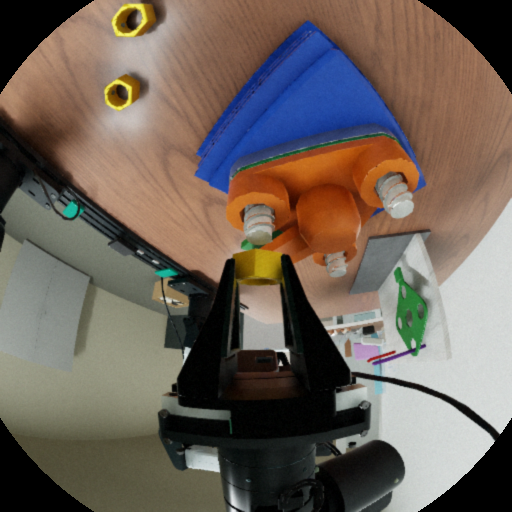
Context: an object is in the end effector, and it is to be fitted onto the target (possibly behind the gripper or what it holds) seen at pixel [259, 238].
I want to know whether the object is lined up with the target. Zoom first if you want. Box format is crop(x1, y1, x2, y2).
crop(210, 210, 310, 310)
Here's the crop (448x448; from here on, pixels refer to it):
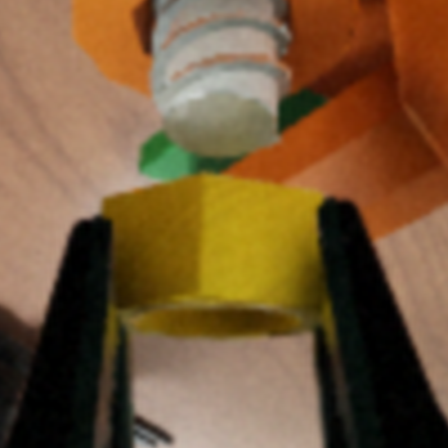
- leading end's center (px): [217, 211]
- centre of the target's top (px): [220, 127]
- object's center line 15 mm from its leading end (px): [216, 316]
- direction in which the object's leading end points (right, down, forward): [0.01, -0.95, 0.30]
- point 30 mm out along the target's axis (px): [219, 330]
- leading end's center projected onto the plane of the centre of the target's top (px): [217, 158]
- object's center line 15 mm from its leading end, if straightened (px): [217, 309]

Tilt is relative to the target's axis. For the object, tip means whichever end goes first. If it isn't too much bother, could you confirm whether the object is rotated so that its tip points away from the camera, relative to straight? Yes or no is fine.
No

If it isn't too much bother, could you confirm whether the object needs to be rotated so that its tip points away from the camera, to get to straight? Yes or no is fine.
Yes

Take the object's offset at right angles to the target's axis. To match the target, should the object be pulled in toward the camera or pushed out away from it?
Pulled in
